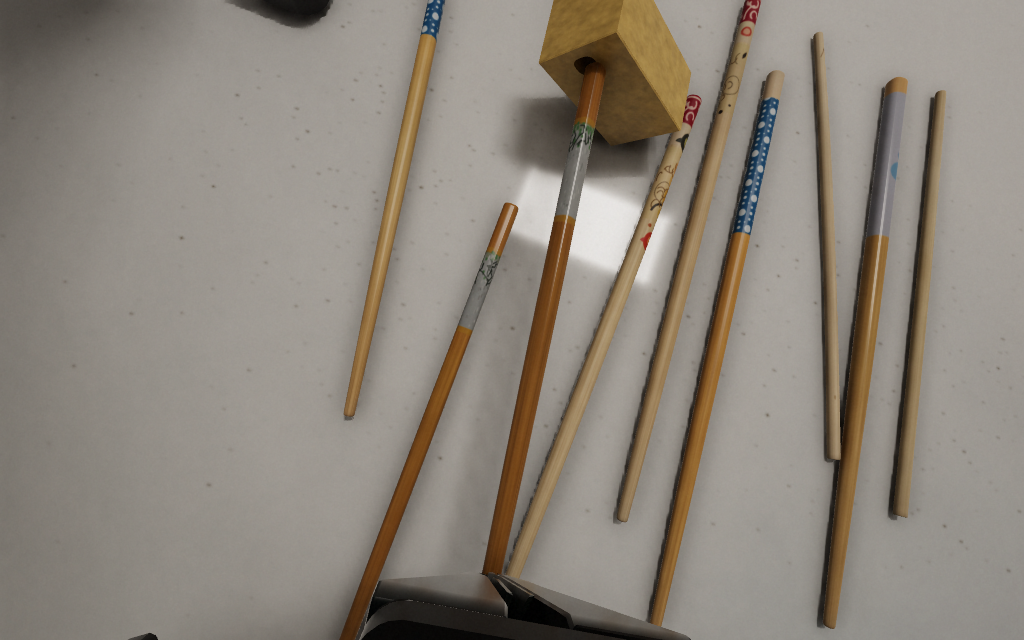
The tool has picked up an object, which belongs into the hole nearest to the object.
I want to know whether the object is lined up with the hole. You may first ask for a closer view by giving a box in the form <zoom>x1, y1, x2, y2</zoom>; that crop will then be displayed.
<zoom>540, 30, 640, 130</zoom>
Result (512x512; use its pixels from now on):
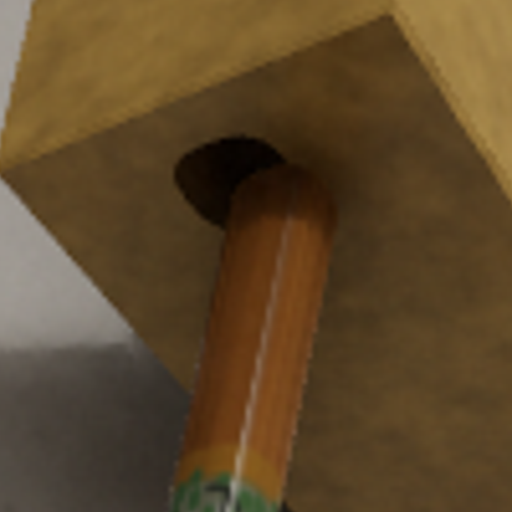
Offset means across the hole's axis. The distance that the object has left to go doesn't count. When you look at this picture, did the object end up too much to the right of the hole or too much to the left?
right
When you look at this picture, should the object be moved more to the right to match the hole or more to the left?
left
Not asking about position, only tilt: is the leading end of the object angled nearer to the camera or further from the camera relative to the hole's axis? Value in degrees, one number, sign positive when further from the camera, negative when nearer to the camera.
-1
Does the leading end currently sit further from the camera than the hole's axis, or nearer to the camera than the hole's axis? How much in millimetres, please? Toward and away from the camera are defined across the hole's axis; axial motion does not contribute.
0.4 mm nearer
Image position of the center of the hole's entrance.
(237, 184)
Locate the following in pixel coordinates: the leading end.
(287, 196)
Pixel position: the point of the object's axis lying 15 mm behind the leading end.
(246, 395)
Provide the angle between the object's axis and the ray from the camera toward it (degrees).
52
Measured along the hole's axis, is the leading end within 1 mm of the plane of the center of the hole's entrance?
Yes
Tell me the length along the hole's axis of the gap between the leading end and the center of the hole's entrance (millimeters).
0.5
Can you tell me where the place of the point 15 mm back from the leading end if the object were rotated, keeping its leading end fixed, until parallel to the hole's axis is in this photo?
(245, 392)
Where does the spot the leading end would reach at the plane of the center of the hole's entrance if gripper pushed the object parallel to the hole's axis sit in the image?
(289, 189)
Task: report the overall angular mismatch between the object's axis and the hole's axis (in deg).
1
